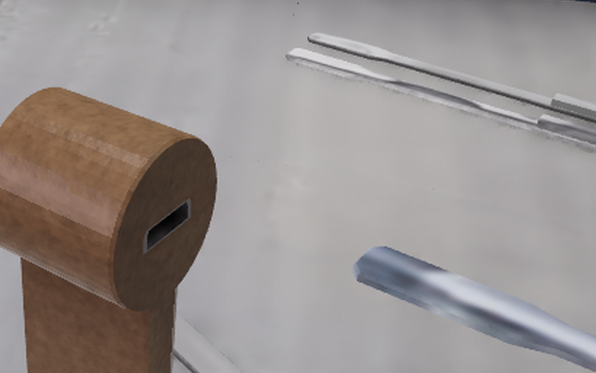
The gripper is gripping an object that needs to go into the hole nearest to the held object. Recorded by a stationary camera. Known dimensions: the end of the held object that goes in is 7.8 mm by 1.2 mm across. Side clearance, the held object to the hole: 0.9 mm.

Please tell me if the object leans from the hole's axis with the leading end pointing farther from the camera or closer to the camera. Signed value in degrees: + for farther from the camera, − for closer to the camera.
0

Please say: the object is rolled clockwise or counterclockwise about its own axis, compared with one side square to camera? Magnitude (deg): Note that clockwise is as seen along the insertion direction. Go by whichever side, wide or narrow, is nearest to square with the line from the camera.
Counterclockwise, 34 degrees
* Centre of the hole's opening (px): [167, 224]
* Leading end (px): [361, 258]
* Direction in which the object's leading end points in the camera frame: [-0.76, -0.26, 0.59]
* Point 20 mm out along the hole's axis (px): [303, 282]
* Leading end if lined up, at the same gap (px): [344, 300]
